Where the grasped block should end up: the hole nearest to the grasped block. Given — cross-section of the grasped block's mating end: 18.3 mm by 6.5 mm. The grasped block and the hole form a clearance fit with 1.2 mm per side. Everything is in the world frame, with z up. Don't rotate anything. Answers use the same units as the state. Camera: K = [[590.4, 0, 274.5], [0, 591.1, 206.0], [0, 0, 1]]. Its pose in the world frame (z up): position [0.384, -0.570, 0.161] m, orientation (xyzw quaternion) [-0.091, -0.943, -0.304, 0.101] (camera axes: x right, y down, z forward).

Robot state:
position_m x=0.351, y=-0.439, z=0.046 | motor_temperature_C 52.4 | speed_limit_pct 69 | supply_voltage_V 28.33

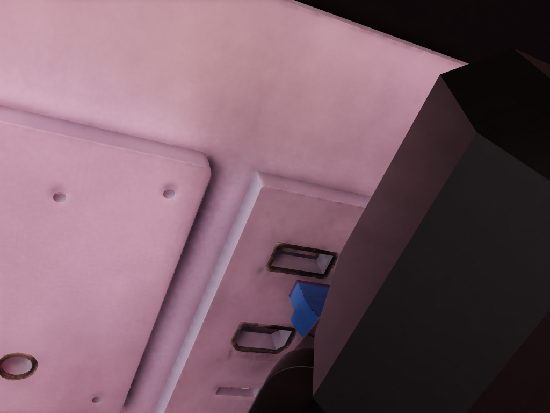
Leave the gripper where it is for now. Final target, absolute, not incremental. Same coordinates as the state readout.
x=0.351, y=-0.439, z=0.046
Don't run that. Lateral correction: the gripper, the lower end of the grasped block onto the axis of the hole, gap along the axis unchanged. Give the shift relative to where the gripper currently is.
x=0.000, y=0.002, z=0.000
